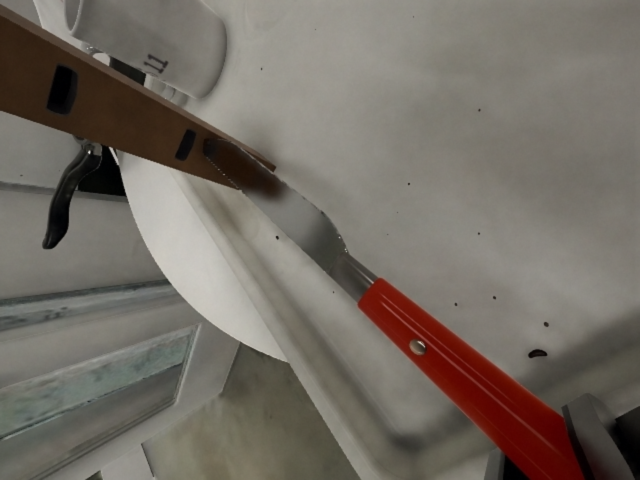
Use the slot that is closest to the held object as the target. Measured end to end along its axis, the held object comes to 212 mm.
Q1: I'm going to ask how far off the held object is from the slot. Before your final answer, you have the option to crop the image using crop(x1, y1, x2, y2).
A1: crop(160, 90, 270, 200)
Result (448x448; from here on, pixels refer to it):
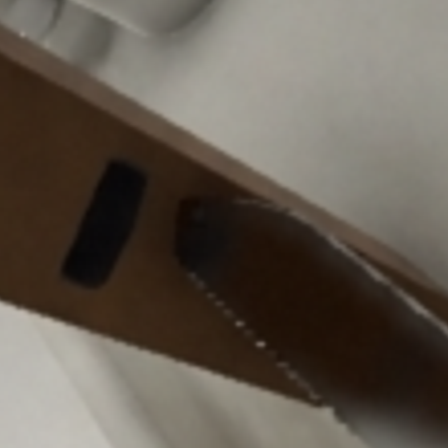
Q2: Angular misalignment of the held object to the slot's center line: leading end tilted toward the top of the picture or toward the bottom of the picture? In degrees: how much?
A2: 0 deg
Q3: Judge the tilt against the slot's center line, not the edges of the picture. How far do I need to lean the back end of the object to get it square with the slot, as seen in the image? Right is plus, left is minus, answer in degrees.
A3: -2°
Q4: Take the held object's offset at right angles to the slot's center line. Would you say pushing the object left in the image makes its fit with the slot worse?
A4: No
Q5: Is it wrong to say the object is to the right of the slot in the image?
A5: No
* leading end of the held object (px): (181, 208)
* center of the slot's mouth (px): (107, 227)
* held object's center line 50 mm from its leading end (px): (374, 375)
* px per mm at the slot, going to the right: 7.5
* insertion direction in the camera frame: [-0.67, -0.61, 0.43]
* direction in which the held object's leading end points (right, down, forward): [-0.69, -0.59, 0.42]
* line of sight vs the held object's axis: 30 deg
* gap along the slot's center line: 1.1 mm
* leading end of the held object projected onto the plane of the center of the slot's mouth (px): (177, 205)
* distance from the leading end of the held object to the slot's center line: 10.0 mm
